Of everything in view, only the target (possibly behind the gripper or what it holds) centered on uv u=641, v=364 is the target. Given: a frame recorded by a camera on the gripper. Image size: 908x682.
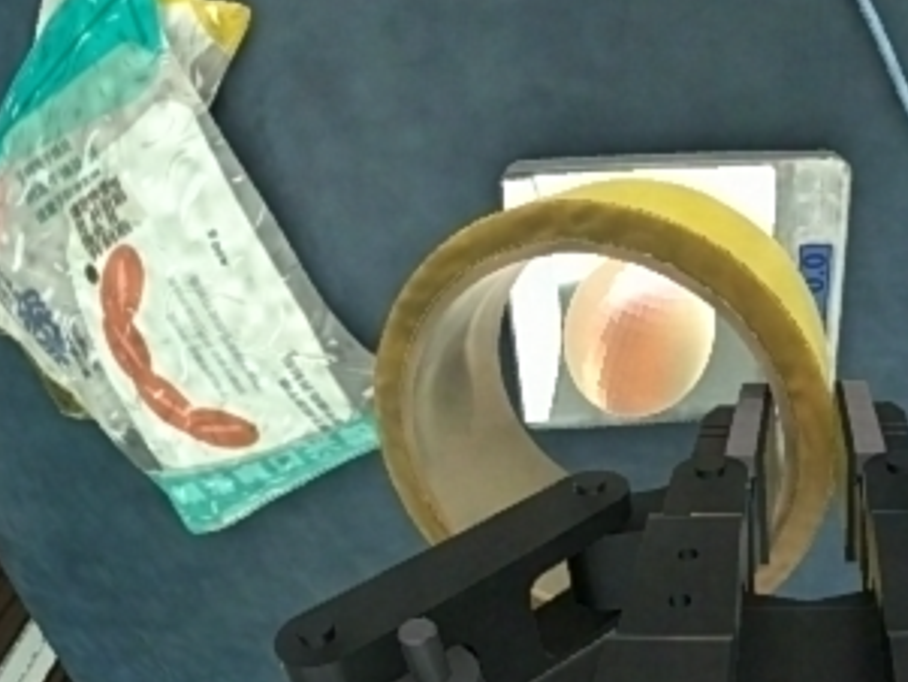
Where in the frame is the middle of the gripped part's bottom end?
(637, 367)

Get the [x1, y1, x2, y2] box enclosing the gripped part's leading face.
[465, 177, 826, 528]

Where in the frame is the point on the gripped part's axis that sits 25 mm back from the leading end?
(616, 401)

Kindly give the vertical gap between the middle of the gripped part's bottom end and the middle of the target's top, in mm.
22.8

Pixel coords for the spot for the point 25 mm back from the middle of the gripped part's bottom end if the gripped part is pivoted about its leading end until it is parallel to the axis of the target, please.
(639, 415)

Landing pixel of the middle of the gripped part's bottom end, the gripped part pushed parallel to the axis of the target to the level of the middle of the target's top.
(636, 331)

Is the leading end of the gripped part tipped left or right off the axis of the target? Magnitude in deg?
12.6 degrees right

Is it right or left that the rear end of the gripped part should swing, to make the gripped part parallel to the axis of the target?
right

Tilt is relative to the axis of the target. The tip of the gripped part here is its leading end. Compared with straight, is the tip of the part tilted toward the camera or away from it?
The tip is tilted 8.7° away from the camera.

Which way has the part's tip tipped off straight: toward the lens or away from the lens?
Away from the lens, by 8.7°.

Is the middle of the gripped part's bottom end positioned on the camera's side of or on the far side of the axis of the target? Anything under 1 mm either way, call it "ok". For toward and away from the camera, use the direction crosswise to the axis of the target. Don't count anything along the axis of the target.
camera's side

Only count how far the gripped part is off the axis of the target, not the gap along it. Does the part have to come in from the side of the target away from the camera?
No

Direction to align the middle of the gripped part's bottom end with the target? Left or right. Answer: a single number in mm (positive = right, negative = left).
1.0

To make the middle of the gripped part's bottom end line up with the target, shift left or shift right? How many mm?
1.0 mm right
